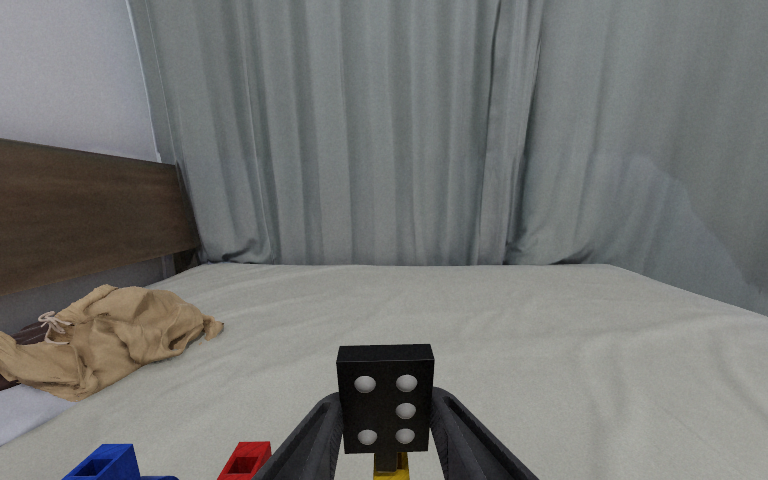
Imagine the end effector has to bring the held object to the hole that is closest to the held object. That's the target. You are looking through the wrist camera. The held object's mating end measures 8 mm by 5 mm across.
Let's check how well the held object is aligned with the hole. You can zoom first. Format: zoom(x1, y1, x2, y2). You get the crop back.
zoom(330, 360, 450, 480)
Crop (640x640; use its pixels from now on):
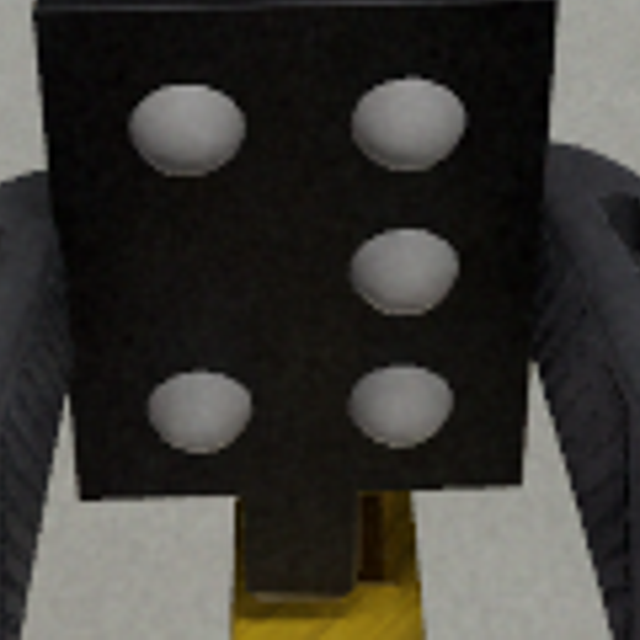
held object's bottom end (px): (300, 576)
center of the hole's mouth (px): (324, 528)
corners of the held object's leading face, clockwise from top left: (253, 545), (346, 542), (350, 609), (253, 612)
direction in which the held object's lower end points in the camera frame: [0.01, 0.95, 0.32]
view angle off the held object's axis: 28 degrees
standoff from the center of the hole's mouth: 1.2 mm
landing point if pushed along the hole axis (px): (301, 590)
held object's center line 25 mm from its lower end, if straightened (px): (293, 283)
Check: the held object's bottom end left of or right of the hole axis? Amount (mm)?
1.9 mm left
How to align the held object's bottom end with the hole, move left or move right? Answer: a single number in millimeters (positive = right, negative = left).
1.9
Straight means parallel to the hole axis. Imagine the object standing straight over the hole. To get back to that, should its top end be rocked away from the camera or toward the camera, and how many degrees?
Away from the camera, 9 degrees.
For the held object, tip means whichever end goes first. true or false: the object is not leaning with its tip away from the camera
false
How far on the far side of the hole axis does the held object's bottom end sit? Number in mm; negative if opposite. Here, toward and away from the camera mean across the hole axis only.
-4.3
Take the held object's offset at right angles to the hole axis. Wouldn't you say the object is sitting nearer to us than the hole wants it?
Yes
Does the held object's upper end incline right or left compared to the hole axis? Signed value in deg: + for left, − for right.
-1
